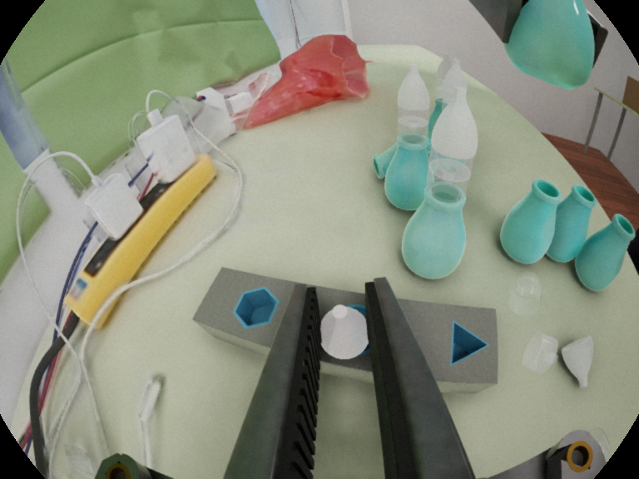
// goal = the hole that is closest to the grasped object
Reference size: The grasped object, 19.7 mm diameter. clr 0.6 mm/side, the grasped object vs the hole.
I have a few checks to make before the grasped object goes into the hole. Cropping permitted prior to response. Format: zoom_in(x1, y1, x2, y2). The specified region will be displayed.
zoom_in(280, 290, 390, 400)
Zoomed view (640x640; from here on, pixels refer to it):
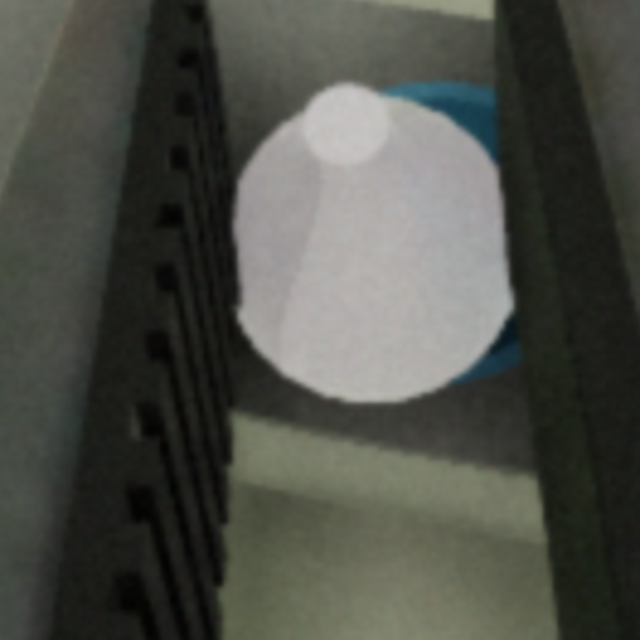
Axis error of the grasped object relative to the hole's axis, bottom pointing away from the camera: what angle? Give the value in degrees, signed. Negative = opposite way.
4
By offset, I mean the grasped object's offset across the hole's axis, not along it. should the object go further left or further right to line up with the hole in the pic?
further right
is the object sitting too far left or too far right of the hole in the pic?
too far left
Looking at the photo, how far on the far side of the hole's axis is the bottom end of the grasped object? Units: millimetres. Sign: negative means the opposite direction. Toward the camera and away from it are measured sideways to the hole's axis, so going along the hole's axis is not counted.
-4
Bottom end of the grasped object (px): [375, 266]
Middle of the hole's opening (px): [433, 227]
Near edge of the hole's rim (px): [451, 365]
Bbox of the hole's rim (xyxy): [286, 97, 581, 366]
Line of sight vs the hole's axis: 22°
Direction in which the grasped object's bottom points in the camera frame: [0.15, 0.63, 0.76]
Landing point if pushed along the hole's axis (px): [378, 280]
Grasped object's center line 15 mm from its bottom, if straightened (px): [359, 177]
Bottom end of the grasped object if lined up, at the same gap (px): [431, 212]
